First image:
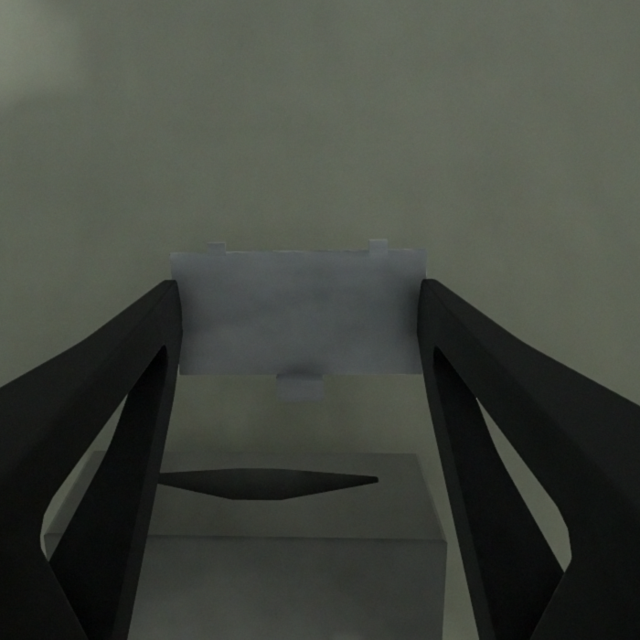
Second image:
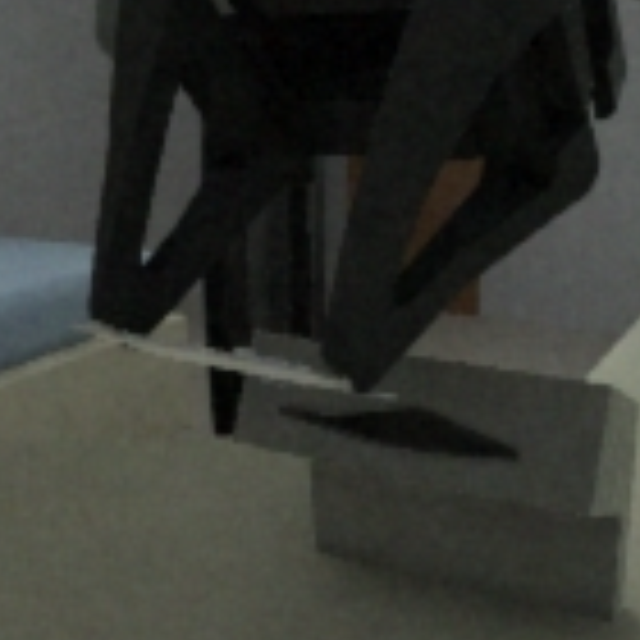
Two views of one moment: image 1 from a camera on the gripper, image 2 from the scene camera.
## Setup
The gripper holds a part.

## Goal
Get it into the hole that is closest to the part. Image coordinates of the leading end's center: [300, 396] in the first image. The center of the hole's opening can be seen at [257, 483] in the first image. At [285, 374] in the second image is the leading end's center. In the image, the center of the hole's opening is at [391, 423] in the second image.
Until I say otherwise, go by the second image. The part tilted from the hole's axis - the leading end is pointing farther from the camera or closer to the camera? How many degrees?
0°
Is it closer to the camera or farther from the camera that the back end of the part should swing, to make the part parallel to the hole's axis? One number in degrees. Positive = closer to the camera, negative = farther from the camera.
0
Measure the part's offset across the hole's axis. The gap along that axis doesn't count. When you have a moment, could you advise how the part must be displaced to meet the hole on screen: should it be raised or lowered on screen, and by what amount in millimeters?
Lowered, 5 mm
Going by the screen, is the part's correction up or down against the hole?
The correction is down on the screen.
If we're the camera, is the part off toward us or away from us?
away from us
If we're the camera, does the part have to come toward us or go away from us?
toward us
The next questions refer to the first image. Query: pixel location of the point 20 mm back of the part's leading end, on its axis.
[298, 319]
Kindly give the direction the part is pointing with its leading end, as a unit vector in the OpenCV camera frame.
[0.03, 0.97, 0.22]
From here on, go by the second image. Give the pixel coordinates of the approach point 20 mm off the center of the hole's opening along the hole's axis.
[349, 414]
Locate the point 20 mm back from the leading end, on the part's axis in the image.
[228, 357]
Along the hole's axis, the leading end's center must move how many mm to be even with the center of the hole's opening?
29 mm
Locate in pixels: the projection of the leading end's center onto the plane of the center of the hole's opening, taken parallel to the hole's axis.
[352, 393]
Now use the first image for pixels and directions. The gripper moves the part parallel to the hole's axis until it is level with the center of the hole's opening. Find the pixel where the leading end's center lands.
[302, 499]
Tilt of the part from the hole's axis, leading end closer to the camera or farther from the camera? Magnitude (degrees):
1° farther
